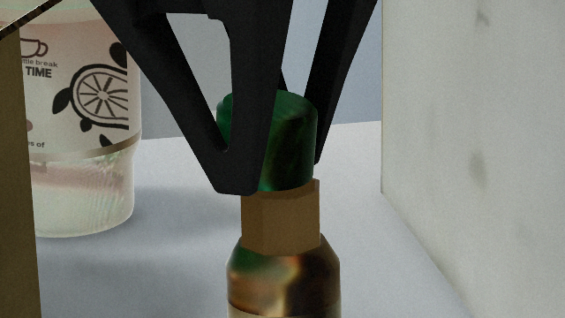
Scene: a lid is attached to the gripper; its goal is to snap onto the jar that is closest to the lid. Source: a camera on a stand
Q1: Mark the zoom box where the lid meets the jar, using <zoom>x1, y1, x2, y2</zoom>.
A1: <zoom>140, 70, 340, 270</zoom>
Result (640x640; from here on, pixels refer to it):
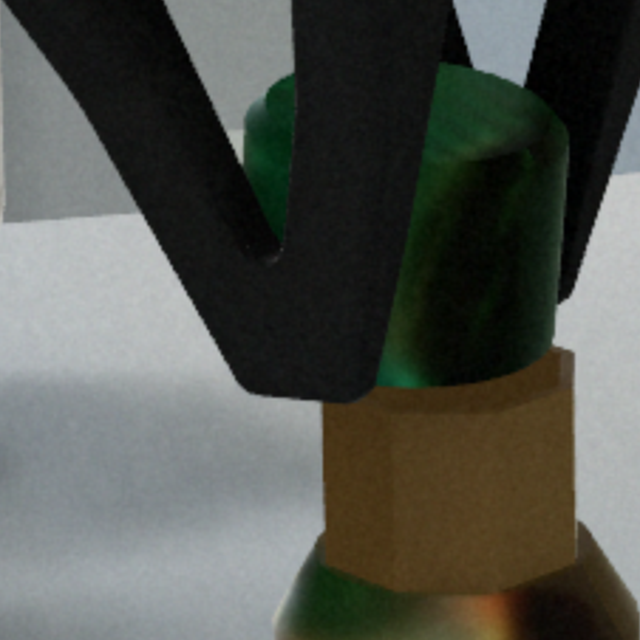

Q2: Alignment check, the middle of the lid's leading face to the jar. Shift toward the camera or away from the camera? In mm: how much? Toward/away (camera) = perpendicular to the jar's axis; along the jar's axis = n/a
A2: Away, 3 mm

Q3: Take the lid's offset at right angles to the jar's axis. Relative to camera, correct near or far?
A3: Far

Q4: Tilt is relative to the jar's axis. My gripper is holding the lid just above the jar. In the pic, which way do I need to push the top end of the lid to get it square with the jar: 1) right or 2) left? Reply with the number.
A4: 2

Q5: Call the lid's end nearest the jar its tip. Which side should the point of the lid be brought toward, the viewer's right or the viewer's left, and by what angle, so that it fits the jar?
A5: The viewer's right, 6°

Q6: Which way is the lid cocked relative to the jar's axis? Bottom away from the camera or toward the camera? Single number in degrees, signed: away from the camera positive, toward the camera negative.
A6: 4

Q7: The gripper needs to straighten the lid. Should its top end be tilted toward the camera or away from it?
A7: away
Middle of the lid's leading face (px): (394, 323)
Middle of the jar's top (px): (447, 368)
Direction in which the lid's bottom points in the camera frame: [-0.08, 0.92, 0.39]
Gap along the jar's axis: 6 mm
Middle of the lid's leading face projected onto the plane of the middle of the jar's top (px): (396, 380)
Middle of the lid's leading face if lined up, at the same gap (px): (446, 311)
